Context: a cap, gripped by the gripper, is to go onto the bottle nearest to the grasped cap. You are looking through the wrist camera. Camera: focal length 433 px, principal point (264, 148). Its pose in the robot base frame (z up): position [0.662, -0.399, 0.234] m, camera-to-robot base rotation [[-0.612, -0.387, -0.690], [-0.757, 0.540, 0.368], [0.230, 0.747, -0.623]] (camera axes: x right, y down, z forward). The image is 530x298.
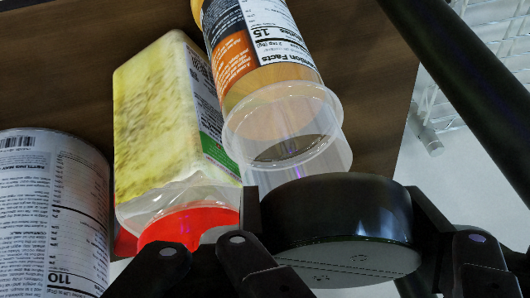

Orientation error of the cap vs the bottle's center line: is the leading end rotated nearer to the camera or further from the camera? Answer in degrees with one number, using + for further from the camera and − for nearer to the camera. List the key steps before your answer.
Leading end at (333, 207)
20 mm back along its center line: (338, 261)
If it were straight, that would be at (352, 256)
The difference has a component of 1.5 px further from the camera
At about 1.14 px/mm, that's 1.5 / 1.14 = 1.3 mm
Its rear end leans asin(1.3 / 20) = 4° that way, so its leading end points nearer to the camera
So: -4
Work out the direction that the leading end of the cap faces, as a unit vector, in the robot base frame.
[-0.03, -0.25, -0.97]
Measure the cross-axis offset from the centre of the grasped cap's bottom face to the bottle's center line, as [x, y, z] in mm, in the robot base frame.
[0.9, 7.8, 0.0]
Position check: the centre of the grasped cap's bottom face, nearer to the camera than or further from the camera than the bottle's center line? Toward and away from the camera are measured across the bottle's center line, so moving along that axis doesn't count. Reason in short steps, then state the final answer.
Leading end at (333, 207), bottle at (285, 135)
Gap along the axis ≈ 42.0 mm
Pushed straight on, it lands at (300, 126)
Its miss has a component of 3.2 px nearer to the camera
Scale that way ≈ 1.48 px/mm
Offset = 3.2 / 1.48 = 2.2 mm
So: nearer
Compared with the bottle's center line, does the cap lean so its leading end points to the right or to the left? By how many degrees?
14 degrees right
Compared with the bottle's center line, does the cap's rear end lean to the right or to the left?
left
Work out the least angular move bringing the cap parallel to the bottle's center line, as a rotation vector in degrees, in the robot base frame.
[15, -2, 0]
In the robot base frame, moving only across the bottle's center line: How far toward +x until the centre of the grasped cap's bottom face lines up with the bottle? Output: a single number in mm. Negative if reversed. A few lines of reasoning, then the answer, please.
Move to the right ≈ -7.5 mm, along [-0.38, -0.92, 0.00]
Move further from the camera ≈ 2.2 mm, along [-0.92, 0.38, 0.00]
x: -7.5 × -0.38 + 2.2 × -0.92 = 0.8 mm
So: 0.8
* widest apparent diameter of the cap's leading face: 152 px
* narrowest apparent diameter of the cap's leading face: 62 px
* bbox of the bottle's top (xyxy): [227, 90, 342, 172]
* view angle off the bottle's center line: 51 degrees
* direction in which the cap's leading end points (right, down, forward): [-0.01, -0.85, 0.53]
